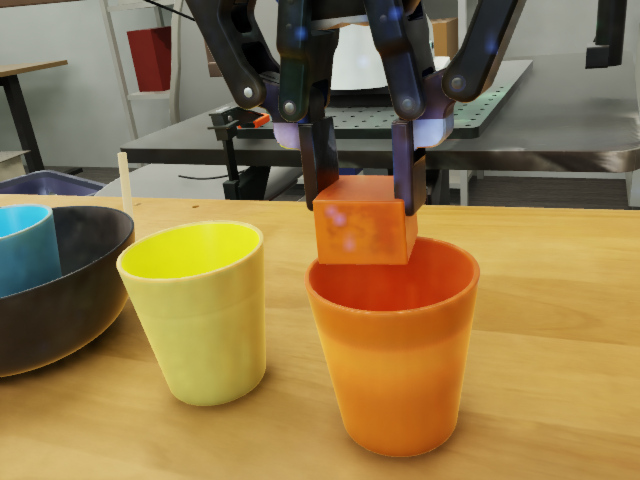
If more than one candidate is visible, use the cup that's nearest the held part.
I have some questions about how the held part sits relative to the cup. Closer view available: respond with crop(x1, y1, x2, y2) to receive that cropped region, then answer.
crop(200, 80, 560, 440)
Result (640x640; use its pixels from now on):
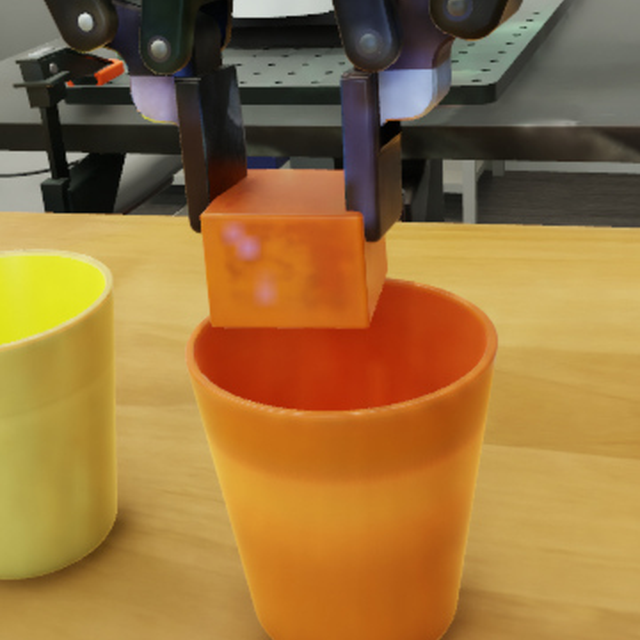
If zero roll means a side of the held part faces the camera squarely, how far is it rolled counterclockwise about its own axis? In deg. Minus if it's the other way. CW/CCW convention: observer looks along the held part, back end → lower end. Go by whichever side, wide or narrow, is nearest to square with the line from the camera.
-12
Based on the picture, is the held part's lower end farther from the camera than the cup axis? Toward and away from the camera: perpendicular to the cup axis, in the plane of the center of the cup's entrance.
No
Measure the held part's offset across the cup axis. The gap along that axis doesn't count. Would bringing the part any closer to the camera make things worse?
Yes
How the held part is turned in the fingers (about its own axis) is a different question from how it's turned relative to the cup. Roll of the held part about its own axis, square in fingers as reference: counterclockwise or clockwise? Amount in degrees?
10 degrees counterclockwise
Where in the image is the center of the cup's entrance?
(338, 337)
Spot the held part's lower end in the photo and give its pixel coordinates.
(303, 299)
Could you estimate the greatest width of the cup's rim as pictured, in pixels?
293
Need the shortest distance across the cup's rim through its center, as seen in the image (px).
128
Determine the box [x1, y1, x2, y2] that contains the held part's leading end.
[210, 271, 388, 330]
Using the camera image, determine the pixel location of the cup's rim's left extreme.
(194, 347)
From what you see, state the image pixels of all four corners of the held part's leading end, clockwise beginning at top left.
(245, 272), (388, 271), (371, 330), (210, 328)
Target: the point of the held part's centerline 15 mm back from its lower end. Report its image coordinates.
(298, 241)
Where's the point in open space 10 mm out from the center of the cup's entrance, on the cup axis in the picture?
(335, 301)
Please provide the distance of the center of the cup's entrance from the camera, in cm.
26.4 cm
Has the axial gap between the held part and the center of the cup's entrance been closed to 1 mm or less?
No
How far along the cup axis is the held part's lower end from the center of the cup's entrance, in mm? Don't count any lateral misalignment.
12 mm
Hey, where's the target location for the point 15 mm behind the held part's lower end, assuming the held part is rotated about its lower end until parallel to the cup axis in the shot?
(298, 241)
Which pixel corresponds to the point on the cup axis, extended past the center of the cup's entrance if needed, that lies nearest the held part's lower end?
(335, 292)
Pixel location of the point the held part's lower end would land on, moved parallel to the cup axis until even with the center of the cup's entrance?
(306, 344)
